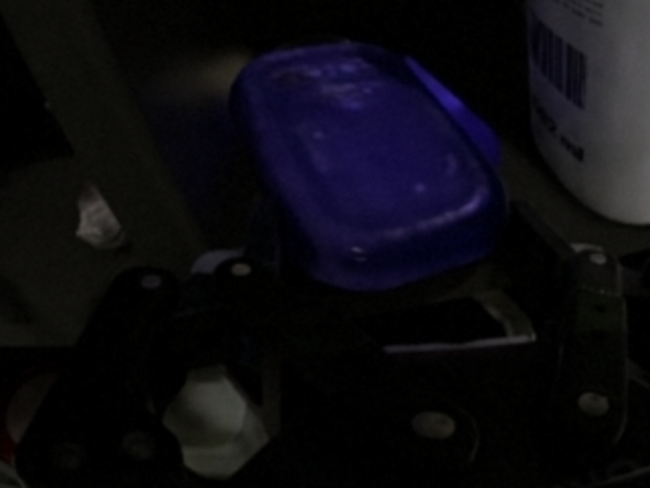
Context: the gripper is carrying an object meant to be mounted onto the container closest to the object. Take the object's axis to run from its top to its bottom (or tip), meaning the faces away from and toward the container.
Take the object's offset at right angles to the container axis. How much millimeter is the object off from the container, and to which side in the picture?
6.2 mm to the left

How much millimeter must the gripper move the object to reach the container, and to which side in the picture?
6.2 mm to the right

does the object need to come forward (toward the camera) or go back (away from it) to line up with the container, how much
back, 31.8 mm

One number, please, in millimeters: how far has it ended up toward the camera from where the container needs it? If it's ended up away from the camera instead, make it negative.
+31.8 mm

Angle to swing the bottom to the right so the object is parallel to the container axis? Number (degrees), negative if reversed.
15.7

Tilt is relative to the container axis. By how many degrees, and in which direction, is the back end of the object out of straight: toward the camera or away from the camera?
3.5°, toward the camera

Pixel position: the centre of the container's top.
[369, 122]

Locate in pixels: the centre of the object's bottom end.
[357, 148]

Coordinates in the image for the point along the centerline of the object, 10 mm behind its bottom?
[360, 124]

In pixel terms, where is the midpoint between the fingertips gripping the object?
[388, 218]

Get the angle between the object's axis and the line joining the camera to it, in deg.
49.2 degrees

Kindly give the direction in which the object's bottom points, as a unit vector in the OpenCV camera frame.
[-0.03, 0.79, 0.61]

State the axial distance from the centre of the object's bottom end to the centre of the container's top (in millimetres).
14.5 mm

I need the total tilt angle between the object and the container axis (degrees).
16.1 degrees
